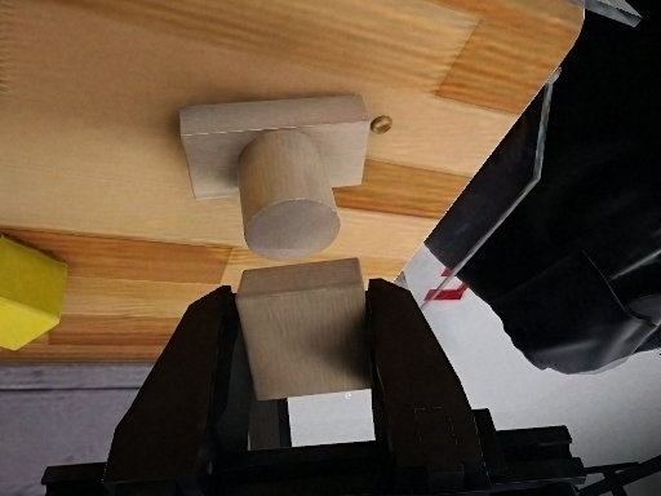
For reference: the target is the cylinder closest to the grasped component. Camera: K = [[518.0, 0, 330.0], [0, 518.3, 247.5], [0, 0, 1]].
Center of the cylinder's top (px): [293, 232]
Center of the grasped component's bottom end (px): [308, 314]
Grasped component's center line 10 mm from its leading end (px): [307, 335]
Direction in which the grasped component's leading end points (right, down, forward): [-0.02, -0.40, 0.91]
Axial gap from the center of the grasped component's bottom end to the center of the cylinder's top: 30.3 mm
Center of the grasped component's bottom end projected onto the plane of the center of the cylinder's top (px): [292, 227]
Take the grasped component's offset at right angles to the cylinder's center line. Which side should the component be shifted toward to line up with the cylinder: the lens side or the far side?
the far side
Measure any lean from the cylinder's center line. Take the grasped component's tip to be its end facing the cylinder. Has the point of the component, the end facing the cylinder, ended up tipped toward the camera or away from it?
Away from it
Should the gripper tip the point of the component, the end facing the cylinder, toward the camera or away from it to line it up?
Toward the camera
